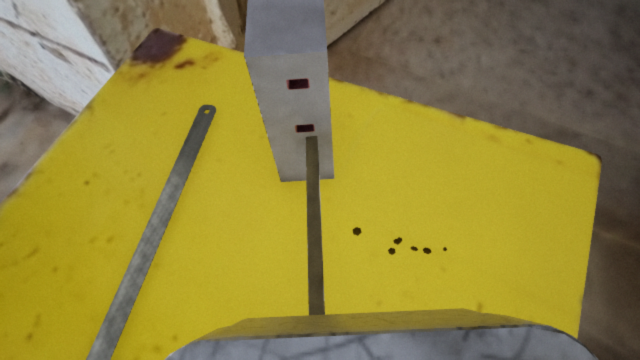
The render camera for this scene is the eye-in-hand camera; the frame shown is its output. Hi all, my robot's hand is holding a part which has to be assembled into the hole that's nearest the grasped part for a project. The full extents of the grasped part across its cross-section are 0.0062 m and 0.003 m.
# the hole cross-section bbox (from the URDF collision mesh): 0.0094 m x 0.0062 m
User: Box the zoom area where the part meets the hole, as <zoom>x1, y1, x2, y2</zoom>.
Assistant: <zoom>270, 100, 370, 200</zoom>
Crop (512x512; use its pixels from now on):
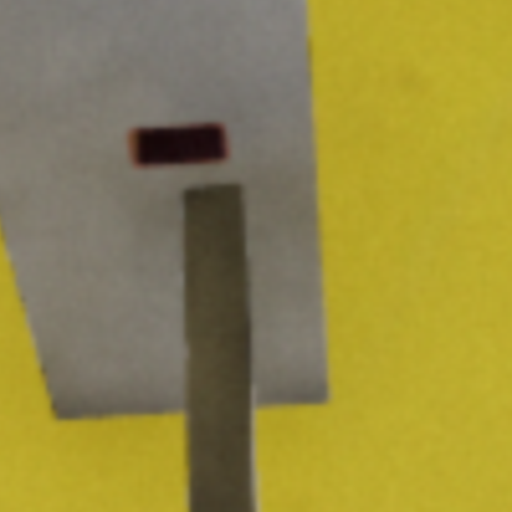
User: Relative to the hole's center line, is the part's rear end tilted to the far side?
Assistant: no
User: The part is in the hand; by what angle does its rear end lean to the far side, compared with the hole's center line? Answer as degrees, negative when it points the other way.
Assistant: -5
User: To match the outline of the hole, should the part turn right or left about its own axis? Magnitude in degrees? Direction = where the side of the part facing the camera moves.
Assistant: Can't tell exactly from this view: somewhere between 20 degrees left and 13 degrees right. I'd look again from closer, or from another side.
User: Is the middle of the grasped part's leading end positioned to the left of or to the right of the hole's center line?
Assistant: right
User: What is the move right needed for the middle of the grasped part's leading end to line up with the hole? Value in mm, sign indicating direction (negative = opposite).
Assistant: -3.4
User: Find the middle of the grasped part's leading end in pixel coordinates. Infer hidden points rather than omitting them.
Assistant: (213, 192)
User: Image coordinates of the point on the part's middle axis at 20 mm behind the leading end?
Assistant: (218, 354)
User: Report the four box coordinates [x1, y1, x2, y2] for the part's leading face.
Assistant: [181, 179, 246, 204]
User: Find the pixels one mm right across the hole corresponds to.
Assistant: 9.8
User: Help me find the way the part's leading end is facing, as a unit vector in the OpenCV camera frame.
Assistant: [-0.03, -0.83, 0.56]
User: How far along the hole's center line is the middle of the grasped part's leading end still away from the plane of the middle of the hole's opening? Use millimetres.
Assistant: 6.0 mm
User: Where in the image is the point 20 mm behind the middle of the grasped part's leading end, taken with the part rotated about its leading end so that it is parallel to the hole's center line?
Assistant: (220, 363)
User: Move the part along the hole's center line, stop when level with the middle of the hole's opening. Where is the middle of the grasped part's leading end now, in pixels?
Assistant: (212, 144)
